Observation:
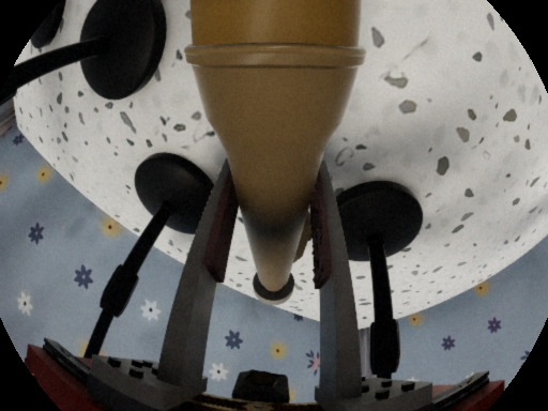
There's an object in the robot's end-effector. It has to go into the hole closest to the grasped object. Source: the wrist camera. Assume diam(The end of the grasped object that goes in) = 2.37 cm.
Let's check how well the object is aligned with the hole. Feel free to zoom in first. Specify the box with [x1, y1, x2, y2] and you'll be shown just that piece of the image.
[230, 200, 340, 310]
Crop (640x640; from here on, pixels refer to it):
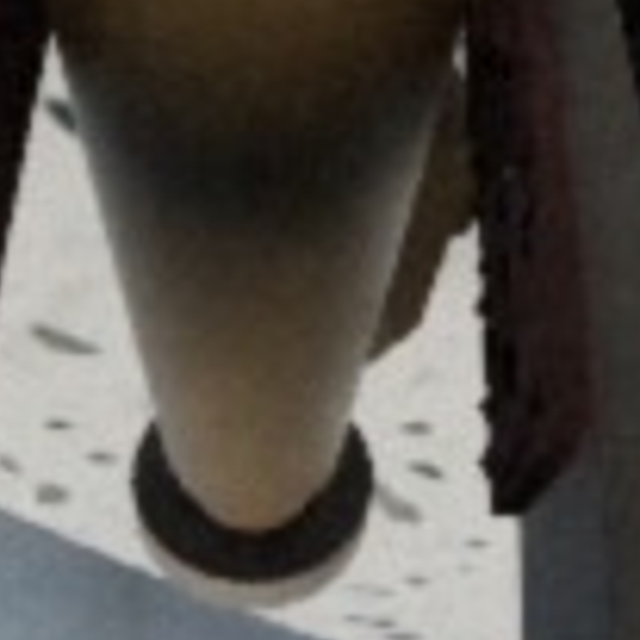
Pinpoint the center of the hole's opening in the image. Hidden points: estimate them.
(252, 473)
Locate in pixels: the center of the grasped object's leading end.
(252, 473)
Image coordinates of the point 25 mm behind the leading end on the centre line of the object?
(253, 427)
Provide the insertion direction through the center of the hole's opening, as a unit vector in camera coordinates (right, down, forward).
[-0.01, 0.73, 0.68]
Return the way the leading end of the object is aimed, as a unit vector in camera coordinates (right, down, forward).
[-0.01, 0.63, 0.78]
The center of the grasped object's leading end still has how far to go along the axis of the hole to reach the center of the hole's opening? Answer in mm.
Unclear from this far: roughly 0 to 17 mm. A closer look would settle it.
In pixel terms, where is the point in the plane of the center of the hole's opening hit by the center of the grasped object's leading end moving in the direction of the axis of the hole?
(252, 477)
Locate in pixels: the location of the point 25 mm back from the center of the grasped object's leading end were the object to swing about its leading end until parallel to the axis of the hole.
(254, 407)
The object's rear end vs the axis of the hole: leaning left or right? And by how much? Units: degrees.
left, 0.1°
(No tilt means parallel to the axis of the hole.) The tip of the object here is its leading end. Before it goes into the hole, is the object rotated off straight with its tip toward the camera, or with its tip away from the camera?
It's rotated with its tip away from the camera.
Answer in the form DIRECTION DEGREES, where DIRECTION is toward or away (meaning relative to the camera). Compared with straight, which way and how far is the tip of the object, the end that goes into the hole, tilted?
away 8.4
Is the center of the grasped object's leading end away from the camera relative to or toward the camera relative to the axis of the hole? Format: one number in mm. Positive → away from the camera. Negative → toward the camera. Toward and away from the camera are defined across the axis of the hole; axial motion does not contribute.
-0.7
